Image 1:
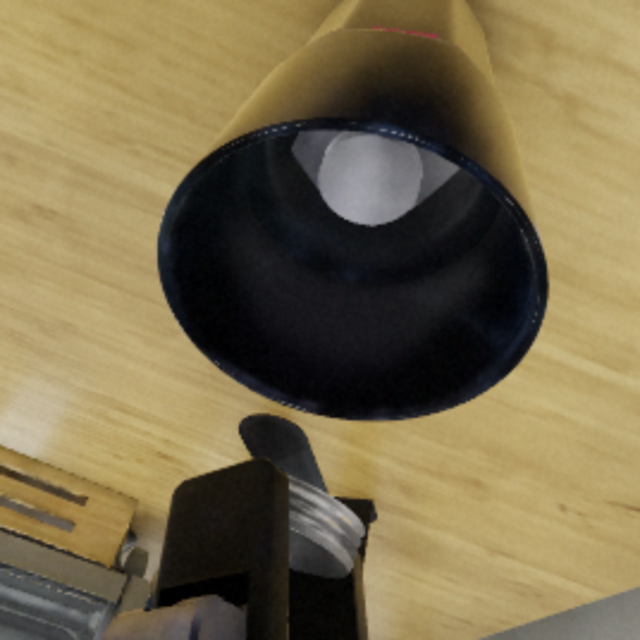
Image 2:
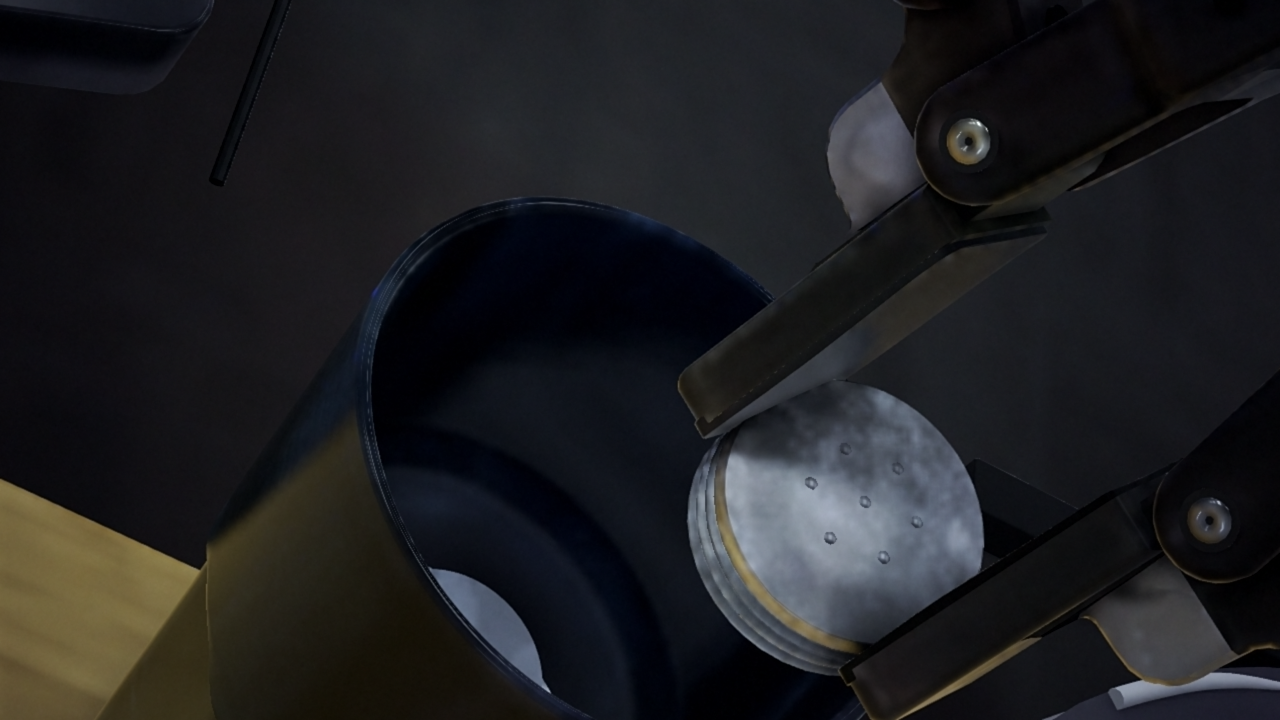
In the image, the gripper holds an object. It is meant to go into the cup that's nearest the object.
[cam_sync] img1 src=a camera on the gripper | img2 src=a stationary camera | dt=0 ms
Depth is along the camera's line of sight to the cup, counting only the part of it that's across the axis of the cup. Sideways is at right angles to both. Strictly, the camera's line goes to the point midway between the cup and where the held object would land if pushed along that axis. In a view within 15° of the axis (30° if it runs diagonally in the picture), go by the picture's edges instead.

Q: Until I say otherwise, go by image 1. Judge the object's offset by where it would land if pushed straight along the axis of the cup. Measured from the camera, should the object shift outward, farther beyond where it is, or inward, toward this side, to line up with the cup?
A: Inward
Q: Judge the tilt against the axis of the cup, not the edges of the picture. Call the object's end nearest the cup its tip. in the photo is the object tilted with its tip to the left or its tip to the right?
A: right
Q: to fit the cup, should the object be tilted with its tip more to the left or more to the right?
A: left
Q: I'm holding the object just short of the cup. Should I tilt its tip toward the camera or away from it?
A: Away from the camera.
